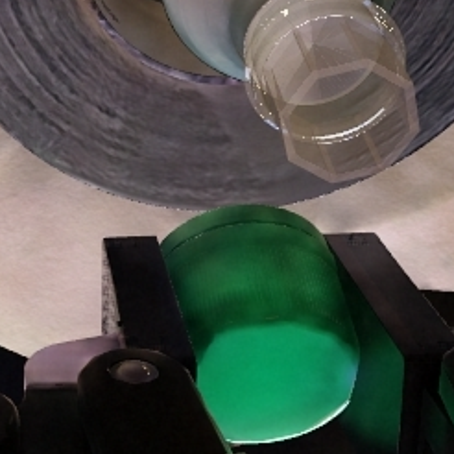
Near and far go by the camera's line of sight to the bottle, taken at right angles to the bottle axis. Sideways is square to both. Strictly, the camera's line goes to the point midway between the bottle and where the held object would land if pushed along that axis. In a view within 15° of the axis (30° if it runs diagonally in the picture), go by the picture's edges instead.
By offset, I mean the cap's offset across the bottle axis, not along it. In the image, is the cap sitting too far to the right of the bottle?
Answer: No

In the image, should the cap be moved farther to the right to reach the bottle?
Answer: Yes

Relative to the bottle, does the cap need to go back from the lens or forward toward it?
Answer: Forward toward the lens, 4.4 mm.

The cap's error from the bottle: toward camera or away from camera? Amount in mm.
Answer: Away from camera, 4.4 mm.

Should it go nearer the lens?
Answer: Yes

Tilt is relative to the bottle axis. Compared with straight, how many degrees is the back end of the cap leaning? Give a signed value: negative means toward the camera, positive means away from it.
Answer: +11°

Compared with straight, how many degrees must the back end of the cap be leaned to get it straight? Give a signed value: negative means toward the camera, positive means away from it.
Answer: -11°
